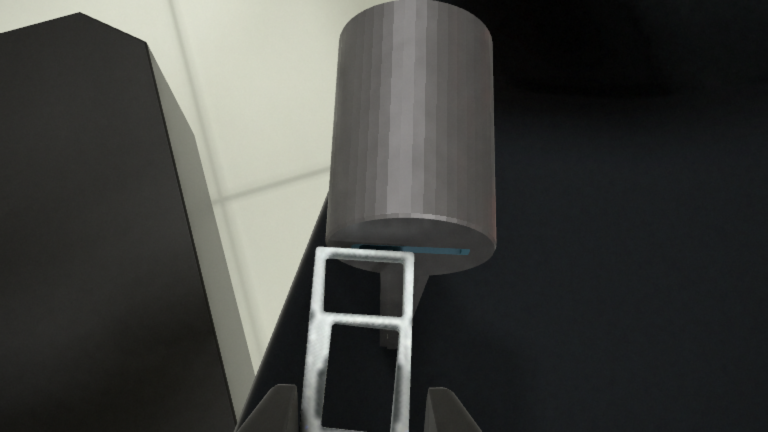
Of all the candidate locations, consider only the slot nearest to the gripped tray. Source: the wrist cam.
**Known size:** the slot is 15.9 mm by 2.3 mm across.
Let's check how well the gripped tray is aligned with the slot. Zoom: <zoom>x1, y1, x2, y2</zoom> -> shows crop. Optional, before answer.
<zoom>170, 102, 500, 432</zoom>
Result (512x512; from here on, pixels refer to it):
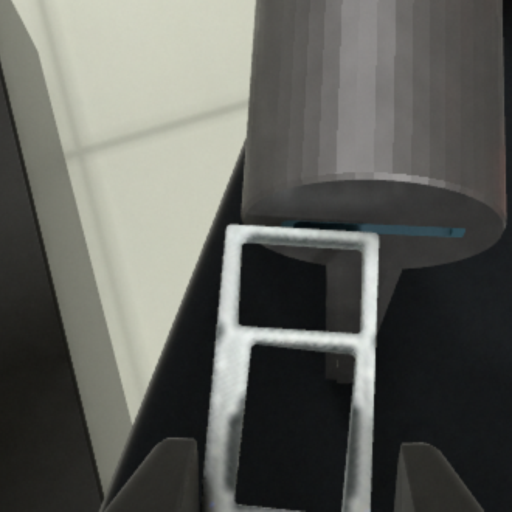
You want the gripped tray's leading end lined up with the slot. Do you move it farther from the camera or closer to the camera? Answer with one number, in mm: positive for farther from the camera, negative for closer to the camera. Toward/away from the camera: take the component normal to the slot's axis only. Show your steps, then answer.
Leading end at x=302, y=228, slot at x=373, y=228
Gap along the axis ≈ 2.1 mm
Pushed straight in, it lands at x=303, y=207
Its miss has a component of 18.5 px closer to the camera
Scale that way ≈ 3.57 px/mm
Offset = 18.5 / 3.57 = 5.2 mm
Final answer: +5.2
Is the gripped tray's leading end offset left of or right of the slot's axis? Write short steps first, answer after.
Leading end at x=302, y=228, slot at x=373, y=228
Gap along the axis ≈ 2.1 mm
Pushed straight in, it lands at x=303, y=207
Its miss has a component of 70.0 px left
Scale that way ≈ 10.18 px/mm
Offset = 70.0 / 10.18 = 6.9 mm
Final answer: Left
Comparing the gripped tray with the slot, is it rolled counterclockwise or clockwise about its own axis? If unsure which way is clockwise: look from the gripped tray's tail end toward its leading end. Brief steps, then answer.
Across its leading end, its midline runs from x=226, y=223 to x=378, y=234
Matched to the slot, that would run from x=226, y=225 to x=379, y=232
So it's rolled about 5° clockwise
Final answer: Clockwise
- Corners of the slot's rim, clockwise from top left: x=293, y=221, x=453, y=228, x=450, y=236, x=293, y=229
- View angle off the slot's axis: 70°
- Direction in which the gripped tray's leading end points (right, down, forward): [0.04, -0.93, 0.35]
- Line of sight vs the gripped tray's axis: 72°
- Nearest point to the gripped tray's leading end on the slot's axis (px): x=372, y=249
